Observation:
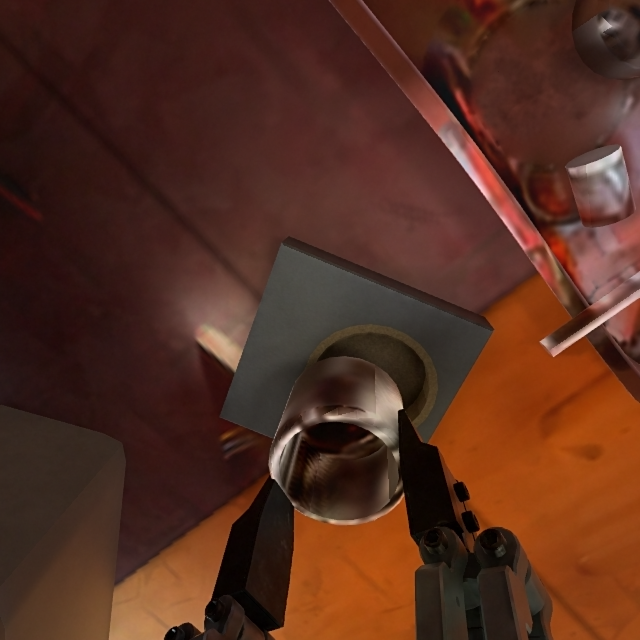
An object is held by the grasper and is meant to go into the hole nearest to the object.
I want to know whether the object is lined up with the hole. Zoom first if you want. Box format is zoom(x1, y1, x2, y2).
zoom(160, 260, 450, 550)
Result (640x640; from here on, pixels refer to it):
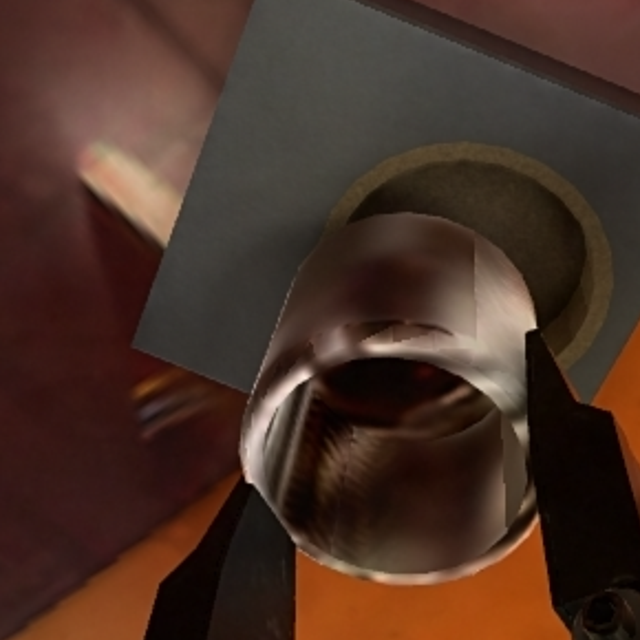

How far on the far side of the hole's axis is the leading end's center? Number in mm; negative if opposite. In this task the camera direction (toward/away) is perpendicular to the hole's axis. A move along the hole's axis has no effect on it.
10.4

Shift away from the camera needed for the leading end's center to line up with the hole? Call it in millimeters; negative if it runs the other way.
-10.4

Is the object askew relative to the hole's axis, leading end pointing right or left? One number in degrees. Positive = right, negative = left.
1

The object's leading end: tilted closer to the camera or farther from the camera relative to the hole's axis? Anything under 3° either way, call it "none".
none
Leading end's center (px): (409, 326)
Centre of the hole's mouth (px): (461, 279)
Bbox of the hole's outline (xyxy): [332, 159, 594, 390]
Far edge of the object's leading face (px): (404, 430)
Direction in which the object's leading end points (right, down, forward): [0.12, -0.33, 0.93]
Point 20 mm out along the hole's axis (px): (461, 330)
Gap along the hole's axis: 2.8 mm
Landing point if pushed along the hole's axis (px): (409, 319)
